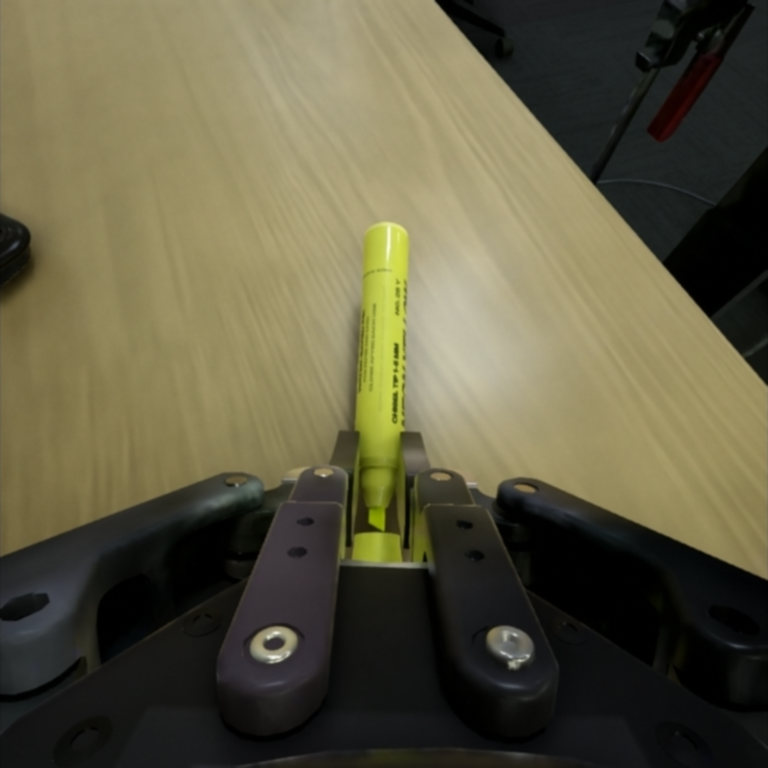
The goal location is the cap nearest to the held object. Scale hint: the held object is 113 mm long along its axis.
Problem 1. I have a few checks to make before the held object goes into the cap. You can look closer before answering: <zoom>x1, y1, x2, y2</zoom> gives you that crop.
<zoom>340, 460, 450, 570</zoom>
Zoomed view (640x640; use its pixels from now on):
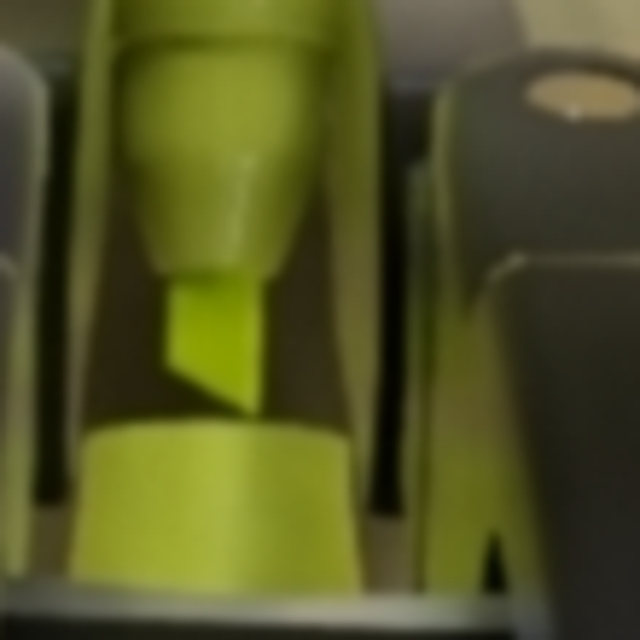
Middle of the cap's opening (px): [216, 442]
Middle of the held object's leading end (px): [228, 415]
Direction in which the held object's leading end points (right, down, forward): [-0.03, 0.94, -0.33]
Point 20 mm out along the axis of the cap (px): [221, 90]

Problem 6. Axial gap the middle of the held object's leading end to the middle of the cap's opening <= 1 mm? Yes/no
Yes
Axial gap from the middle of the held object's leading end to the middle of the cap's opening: 0.8 mm
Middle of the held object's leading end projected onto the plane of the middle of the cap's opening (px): [228, 430]
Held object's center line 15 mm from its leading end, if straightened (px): [231, 142]

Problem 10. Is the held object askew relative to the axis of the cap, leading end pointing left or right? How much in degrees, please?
Left, 1°

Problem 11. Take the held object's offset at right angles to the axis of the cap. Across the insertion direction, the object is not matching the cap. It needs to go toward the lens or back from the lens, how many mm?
Back from the lens, 4.5 mm.

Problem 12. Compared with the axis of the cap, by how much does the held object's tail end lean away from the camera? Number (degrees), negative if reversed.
-7

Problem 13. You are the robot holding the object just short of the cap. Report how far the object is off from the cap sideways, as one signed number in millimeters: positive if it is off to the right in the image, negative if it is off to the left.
+0.7 mm

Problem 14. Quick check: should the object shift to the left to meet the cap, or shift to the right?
It should shift to the left.
